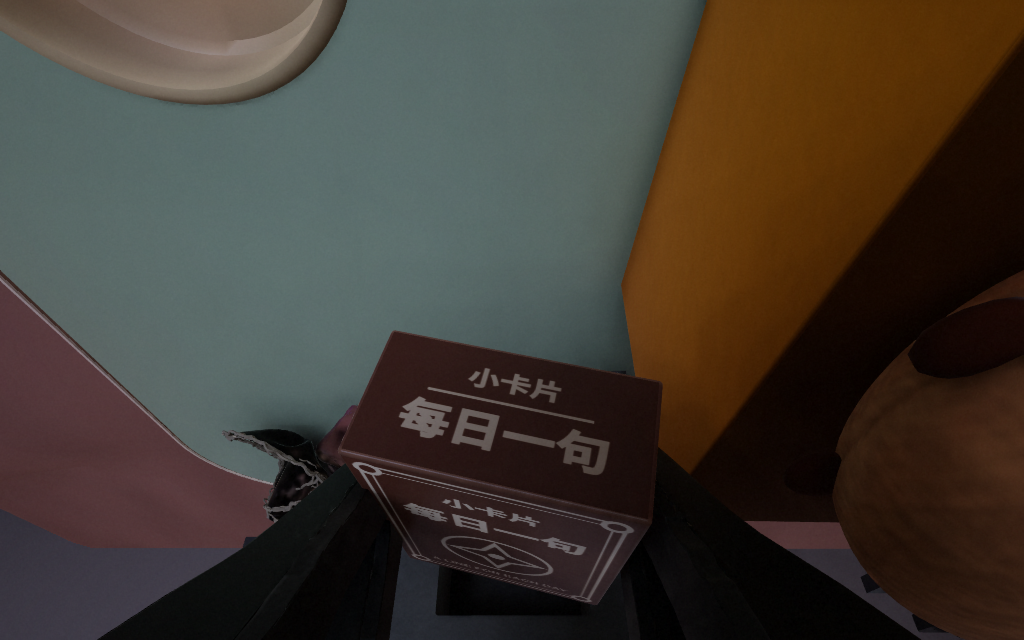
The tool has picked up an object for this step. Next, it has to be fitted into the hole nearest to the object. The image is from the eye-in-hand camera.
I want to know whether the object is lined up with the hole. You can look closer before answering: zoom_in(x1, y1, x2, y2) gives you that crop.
zoom_in(300, 230, 710, 640)
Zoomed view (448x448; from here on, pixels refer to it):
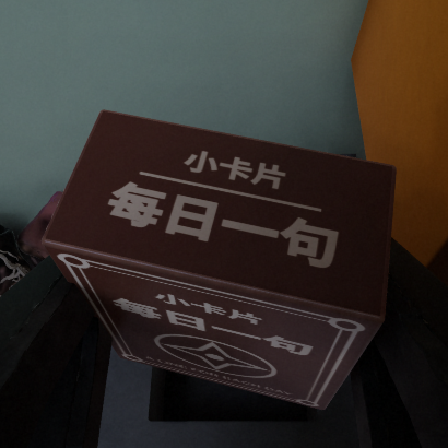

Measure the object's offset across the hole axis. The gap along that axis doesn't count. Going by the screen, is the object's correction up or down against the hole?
The correction is up on the screen.

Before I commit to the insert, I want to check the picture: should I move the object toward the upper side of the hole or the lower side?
Move it toward the upper side in the picture.

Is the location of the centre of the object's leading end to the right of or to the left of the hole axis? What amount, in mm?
1 mm right

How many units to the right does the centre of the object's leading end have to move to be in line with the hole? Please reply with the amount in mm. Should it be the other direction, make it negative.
-1

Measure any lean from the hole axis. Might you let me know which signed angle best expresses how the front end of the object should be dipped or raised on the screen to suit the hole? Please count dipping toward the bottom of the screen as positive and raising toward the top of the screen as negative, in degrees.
+2°

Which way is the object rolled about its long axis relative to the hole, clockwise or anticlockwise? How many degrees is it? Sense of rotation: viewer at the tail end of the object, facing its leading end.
13° clockwise

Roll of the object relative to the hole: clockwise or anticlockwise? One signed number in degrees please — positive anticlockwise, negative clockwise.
-13

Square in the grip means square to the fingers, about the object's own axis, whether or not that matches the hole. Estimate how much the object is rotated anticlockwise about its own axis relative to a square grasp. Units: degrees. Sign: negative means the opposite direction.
-14

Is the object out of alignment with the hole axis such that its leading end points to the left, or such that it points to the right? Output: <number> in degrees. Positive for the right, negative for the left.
-1

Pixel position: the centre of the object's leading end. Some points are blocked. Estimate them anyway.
(231, 329)

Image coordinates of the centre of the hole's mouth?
(232, 371)

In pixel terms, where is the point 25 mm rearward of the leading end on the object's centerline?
(229, 286)

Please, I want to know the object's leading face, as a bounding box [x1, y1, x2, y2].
[118, 259, 338, 411]

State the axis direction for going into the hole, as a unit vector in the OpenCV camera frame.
[0.02, 0.63, 0.78]

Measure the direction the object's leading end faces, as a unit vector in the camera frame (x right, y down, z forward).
[0.01, 0.60, 0.80]

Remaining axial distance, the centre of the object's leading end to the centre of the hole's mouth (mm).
Can't tell exactly from nearly end-on: probably 38 to 56 mm. A look from the side would settle it.

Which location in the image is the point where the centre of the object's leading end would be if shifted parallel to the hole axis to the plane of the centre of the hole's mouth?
(235, 389)

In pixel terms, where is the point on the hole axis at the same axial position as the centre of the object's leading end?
(227, 306)
